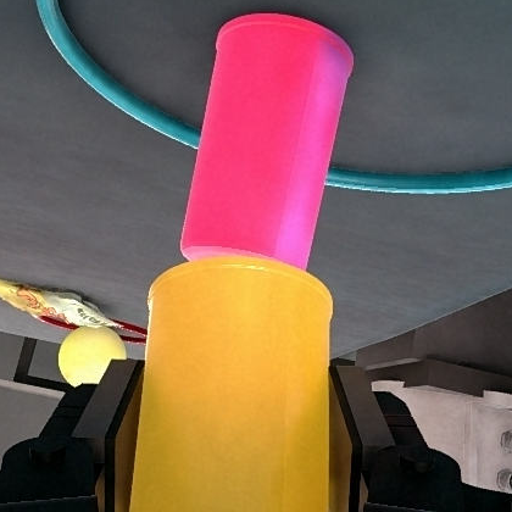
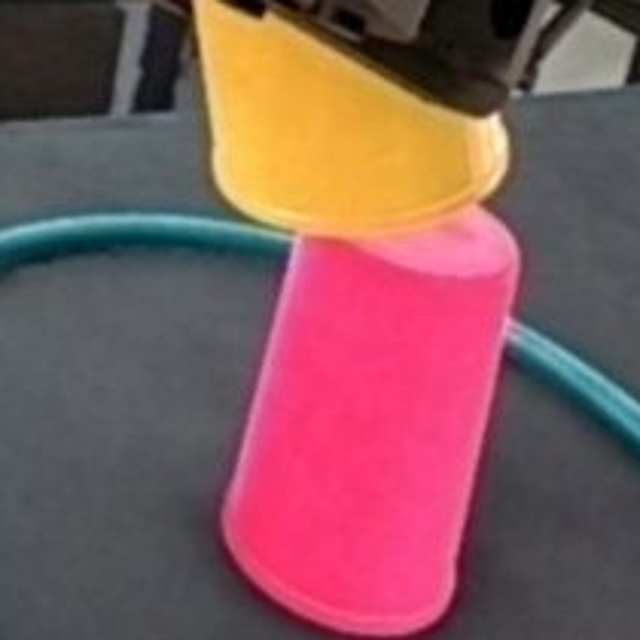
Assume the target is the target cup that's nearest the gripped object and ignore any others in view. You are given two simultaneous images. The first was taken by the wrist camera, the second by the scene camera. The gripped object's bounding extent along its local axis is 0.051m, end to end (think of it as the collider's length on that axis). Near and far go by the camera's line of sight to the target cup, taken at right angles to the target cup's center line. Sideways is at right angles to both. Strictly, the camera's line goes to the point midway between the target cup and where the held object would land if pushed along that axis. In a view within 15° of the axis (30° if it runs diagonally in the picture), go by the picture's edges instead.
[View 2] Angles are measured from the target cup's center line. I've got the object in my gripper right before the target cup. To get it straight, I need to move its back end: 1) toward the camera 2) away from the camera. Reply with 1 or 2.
2
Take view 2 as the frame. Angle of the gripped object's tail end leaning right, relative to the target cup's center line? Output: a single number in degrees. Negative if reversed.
-17
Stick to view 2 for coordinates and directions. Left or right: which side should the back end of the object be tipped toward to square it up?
Right
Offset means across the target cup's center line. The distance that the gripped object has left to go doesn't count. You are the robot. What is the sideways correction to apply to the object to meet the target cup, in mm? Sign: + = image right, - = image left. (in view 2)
+9 mm
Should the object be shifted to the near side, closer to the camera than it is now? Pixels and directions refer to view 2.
No
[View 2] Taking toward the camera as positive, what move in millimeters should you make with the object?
-8 mm
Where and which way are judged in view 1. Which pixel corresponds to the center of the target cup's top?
(241, 267)
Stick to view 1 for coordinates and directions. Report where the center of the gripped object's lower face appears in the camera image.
(240, 302)
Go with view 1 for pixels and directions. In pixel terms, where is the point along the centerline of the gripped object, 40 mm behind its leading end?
(229, 505)
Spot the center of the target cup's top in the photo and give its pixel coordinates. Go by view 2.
(413, 216)
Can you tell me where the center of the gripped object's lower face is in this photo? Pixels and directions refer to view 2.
(357, 157)
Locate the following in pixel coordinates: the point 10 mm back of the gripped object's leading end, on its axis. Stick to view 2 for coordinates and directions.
(347, 89)
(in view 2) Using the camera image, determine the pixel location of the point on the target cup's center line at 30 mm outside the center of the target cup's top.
(462, 13)
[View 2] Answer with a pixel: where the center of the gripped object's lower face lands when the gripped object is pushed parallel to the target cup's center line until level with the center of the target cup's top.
(342, 222)
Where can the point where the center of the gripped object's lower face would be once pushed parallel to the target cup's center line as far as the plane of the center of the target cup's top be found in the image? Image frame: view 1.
(249, 256)
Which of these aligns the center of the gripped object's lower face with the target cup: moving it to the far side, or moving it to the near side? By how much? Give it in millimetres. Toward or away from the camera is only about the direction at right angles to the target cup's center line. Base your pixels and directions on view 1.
Far side, 12 mm
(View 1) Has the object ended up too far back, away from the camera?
No
